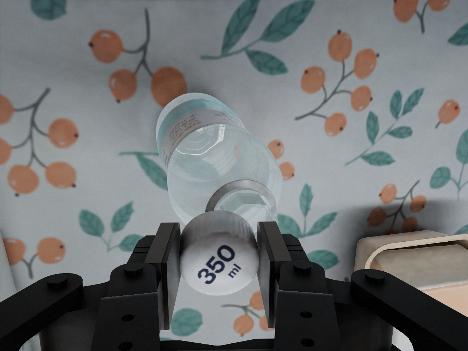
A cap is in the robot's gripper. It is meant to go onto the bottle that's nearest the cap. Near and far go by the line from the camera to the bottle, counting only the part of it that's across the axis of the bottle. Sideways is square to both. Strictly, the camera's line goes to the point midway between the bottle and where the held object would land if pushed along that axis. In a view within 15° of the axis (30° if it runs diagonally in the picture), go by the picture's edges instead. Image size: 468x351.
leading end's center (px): [217, 242]
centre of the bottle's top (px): [249, 229]
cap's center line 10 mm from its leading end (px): [219, 258]
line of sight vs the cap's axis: 34.9°
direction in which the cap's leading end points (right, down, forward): [-0.10, -0.43, 0.90]
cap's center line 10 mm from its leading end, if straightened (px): [222, 256]
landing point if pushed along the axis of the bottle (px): [215, 237]

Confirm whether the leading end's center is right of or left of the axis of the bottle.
left

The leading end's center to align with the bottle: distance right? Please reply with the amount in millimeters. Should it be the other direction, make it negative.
13.9

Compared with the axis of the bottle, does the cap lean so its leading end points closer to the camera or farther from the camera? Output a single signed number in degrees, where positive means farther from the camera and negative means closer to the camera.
-1.3

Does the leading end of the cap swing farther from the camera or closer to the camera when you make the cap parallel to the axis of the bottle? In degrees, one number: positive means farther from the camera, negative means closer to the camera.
1.3

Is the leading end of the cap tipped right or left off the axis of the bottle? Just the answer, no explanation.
right

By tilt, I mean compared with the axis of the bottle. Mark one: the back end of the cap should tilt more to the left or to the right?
right
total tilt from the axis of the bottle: 8.5°
